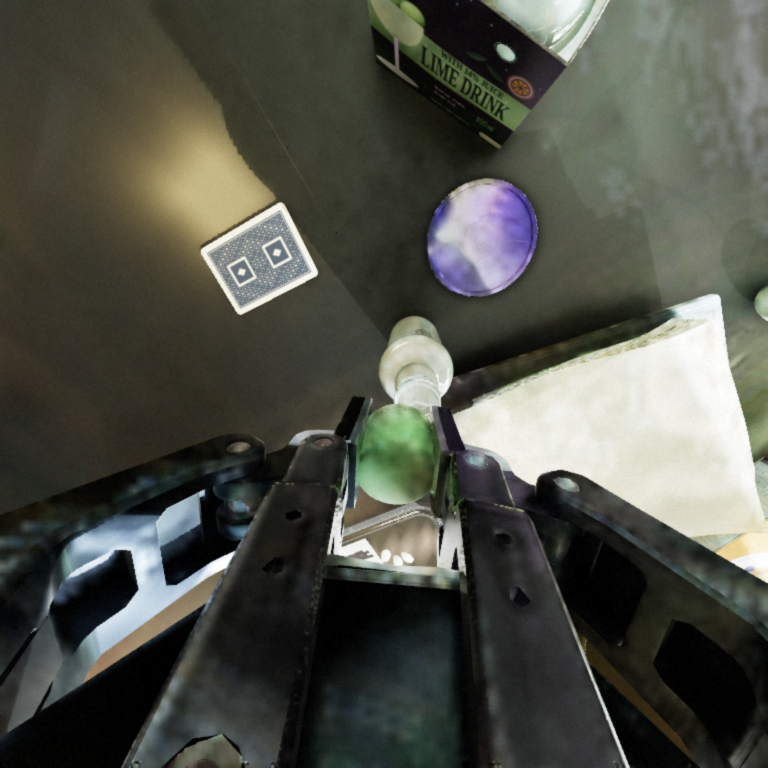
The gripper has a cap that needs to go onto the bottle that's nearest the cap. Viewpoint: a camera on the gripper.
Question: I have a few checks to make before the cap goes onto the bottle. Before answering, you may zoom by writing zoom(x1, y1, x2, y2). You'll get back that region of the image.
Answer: zoom(320, 340, 510, 530)
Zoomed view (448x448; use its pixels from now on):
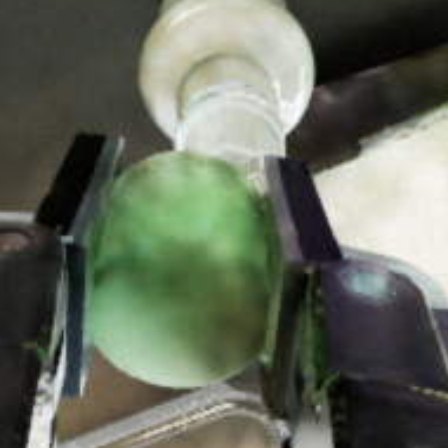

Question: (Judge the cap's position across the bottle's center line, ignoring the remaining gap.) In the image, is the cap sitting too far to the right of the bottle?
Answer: No

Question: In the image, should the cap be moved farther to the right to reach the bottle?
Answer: Yes

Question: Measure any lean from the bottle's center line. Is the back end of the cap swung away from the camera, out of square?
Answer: Yes

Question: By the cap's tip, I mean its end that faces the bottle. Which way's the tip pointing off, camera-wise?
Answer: Toward the camera.

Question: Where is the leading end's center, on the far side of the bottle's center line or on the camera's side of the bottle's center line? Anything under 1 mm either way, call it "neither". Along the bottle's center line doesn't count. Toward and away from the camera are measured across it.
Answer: camera's side

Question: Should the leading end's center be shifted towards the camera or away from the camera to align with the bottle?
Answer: away
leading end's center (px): (185, 219)
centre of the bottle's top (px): (231, 190)
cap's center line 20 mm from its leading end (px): (177, 306)
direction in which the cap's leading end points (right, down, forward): [0.09, -0.44, 0.89]
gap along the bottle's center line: 27 mm
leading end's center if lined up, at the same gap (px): (236, 272)
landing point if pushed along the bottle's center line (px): (189, 145)
